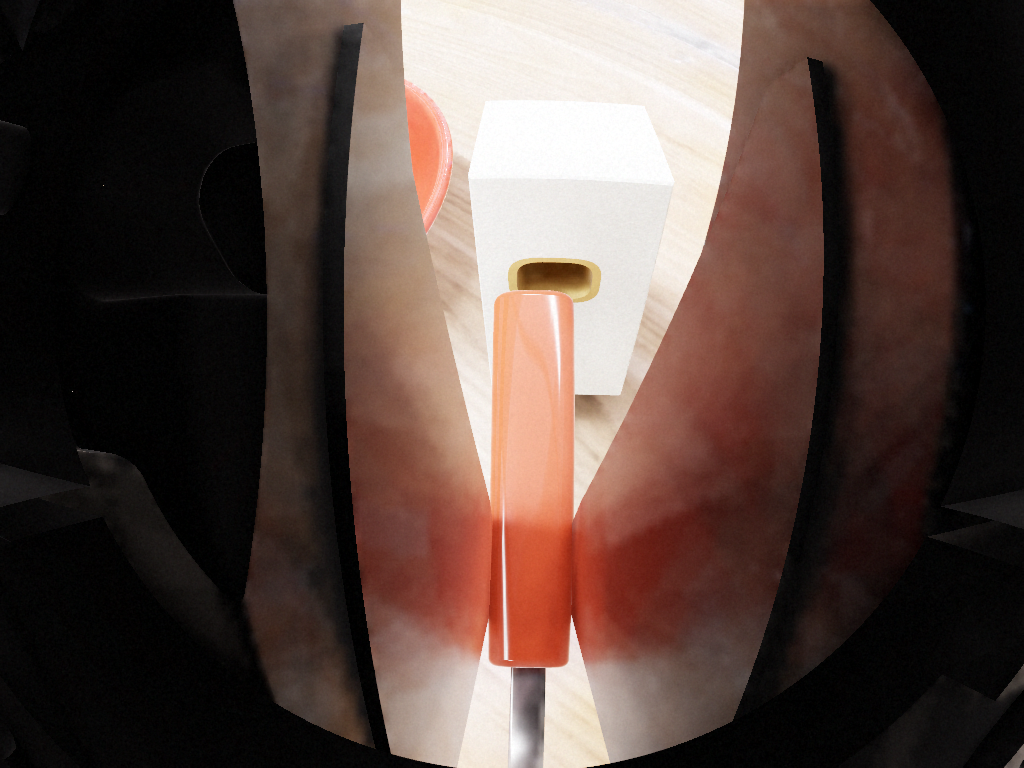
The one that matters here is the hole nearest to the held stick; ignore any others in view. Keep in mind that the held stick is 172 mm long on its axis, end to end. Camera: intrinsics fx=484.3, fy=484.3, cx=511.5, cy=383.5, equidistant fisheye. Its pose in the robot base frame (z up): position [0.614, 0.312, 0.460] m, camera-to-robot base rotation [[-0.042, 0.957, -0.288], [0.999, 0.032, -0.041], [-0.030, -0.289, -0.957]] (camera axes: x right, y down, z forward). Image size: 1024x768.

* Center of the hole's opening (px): (554, 281)
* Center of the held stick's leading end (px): (533, 299)
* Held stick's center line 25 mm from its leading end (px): (533, 384)
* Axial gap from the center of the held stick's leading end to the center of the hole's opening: 10.9 mm
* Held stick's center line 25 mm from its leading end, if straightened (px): (531, 380)
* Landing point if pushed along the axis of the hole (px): (534, 271)
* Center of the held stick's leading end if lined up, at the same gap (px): (554, 309)

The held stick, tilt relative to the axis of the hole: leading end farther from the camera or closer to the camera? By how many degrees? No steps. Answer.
4.3 deg closer

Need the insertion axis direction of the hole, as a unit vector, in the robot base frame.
[-0.96, 0.00, -0.29]

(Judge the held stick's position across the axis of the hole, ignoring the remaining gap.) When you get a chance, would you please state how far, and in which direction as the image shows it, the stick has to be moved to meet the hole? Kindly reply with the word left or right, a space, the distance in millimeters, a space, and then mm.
right 5.4 mm

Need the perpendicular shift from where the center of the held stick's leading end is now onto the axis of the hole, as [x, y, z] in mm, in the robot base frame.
[1.1, 5.5, -3.5]

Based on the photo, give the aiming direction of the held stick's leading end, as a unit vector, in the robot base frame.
[-0.98, -0.02, -0.22]

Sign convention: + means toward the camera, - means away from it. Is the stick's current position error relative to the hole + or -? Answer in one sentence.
The error is +.
